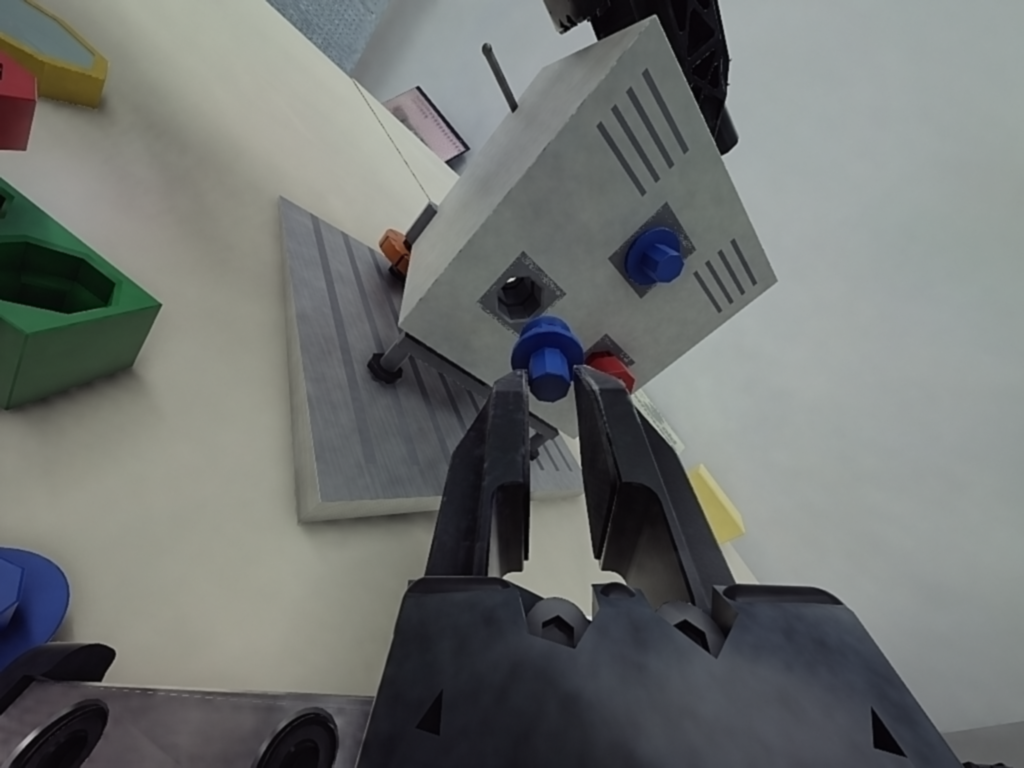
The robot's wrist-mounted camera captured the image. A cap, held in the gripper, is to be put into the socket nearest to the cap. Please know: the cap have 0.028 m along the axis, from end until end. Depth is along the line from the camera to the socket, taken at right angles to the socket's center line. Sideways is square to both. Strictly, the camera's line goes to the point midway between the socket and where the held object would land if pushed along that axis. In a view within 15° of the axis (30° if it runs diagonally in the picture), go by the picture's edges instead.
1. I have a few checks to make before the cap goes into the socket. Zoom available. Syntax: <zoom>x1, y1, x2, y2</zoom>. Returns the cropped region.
<zoom>440, 240, 650, 450</zoom>
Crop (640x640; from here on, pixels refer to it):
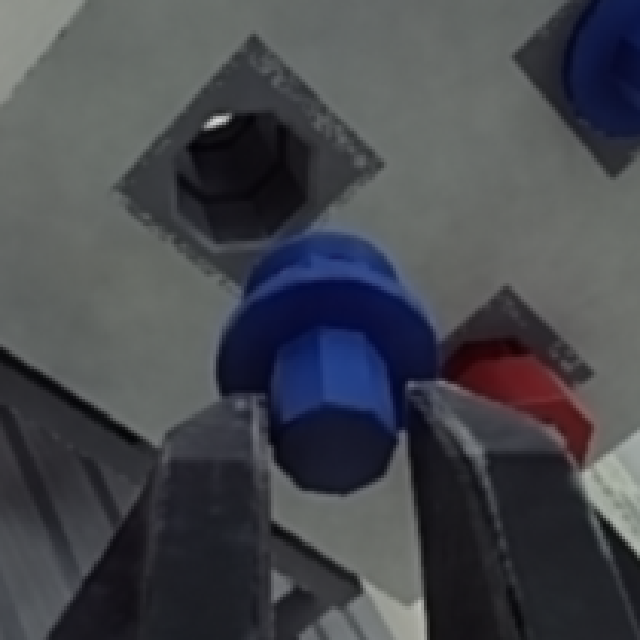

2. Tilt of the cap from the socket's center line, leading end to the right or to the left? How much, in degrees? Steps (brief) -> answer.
Leading end at (319, 292)
20 mm back along its center line: (330, 400)
If it were straight, that would be at (370, 393)
The difference has a component of 38.9 px to the left
At about 10.16 px/mm, that's 38.9 / 10.16 = 3.8 mm
Its back end leans asin(3.8 / 20) = 11° that way, so its leading end points to the right
Answer: 11° right

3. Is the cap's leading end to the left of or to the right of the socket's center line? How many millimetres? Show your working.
Leading end at (319, 292), socket at (245, 182)
Gap along the axis ≈ 32.0 mm
Pushed straight in, it lands at (262, 177)
Its miss has a component of 17.4 px to the right
Scale that way ≈ 7.32 px/mm
Offset = 17.4 / 7.32 = 2.4 mm
Answer: 2.4 mm right

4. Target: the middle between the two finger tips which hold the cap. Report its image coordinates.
(324, 412)

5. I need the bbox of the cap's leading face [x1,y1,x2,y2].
[244, 225, 395, 354]

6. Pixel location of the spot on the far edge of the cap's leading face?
(345, 349)

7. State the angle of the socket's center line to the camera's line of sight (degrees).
27

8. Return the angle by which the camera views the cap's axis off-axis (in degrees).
32

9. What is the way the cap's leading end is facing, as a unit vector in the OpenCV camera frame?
[0.02, -0.64, 0.77]
